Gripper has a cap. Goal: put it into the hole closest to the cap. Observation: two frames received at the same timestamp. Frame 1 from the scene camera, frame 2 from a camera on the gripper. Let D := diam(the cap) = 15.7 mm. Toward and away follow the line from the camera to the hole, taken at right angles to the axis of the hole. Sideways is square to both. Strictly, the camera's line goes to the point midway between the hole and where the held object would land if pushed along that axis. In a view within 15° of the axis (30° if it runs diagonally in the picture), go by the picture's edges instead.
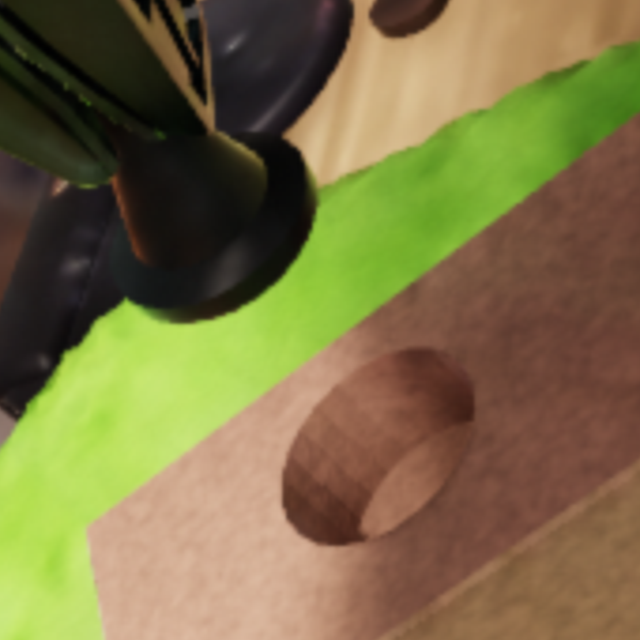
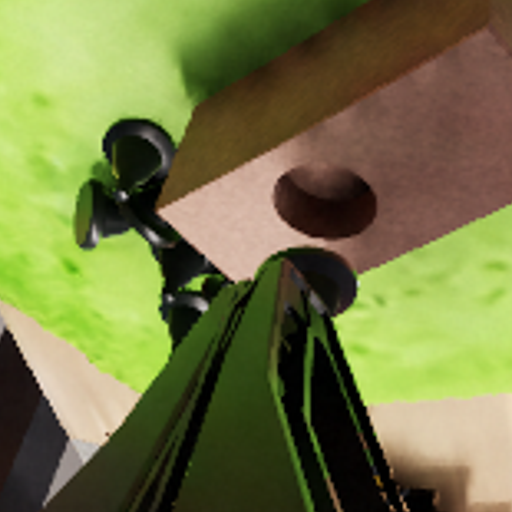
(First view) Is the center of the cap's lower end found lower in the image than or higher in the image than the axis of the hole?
higher
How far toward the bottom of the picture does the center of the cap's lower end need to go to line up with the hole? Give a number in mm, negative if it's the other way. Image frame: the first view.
3.1
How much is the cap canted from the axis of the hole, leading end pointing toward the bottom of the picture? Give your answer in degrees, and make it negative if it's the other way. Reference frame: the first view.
6
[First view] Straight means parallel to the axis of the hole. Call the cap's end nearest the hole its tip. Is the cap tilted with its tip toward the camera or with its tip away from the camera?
It's tilted 7° with its tip away from the camera.
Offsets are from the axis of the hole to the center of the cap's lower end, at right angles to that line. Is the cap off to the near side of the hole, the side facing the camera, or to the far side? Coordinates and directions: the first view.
far
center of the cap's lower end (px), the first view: [225, 242]
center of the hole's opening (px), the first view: [374, 444]
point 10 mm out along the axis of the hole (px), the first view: [297, 370]
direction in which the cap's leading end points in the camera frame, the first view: [0.47, 0.55, 0.69]
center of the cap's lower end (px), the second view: [305, 277]
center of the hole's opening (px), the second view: [324, 202]
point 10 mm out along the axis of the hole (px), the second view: [315, 244]
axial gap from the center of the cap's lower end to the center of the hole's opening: 20.7 mm
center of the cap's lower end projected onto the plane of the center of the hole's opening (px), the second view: [325, 187]
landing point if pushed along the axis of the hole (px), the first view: [391, 404]
